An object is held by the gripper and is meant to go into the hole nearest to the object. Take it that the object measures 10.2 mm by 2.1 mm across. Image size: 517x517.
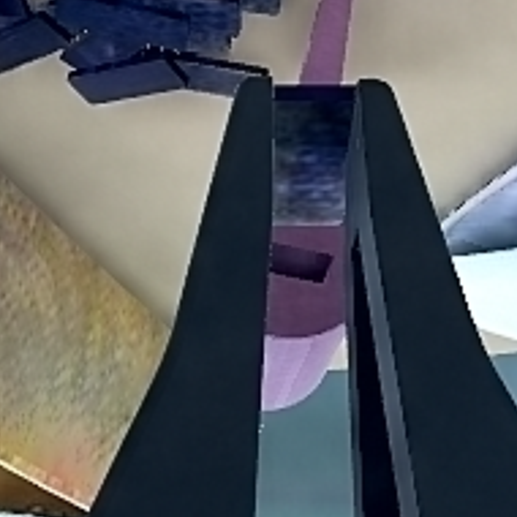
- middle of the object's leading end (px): x=302, y=218
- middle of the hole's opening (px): x=288, y=261
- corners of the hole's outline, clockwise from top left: x=248, y=236, x=334, y=255, x=329, y=285, x=242, y=266
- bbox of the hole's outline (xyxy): [242, 236, 334, 285]
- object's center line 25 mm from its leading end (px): x=312, y=107
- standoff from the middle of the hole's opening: 22.3 mm
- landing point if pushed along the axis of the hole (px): x=278, y=287
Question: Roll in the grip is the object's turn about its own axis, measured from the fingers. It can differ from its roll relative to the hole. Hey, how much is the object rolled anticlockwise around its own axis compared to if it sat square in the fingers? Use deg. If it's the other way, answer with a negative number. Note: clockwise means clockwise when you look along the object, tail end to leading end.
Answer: 2
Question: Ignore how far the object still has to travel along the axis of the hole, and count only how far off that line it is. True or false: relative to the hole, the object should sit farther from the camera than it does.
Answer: True
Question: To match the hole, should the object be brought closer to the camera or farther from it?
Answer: Farther
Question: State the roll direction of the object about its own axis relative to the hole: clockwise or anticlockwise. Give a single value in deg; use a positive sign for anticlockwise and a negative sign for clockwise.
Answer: 12
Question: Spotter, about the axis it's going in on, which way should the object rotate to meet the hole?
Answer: Clockwise
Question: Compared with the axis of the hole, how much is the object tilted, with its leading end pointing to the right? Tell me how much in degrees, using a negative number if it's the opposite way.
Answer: 6
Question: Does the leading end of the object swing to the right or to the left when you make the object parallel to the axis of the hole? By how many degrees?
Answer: left, 6 degrees
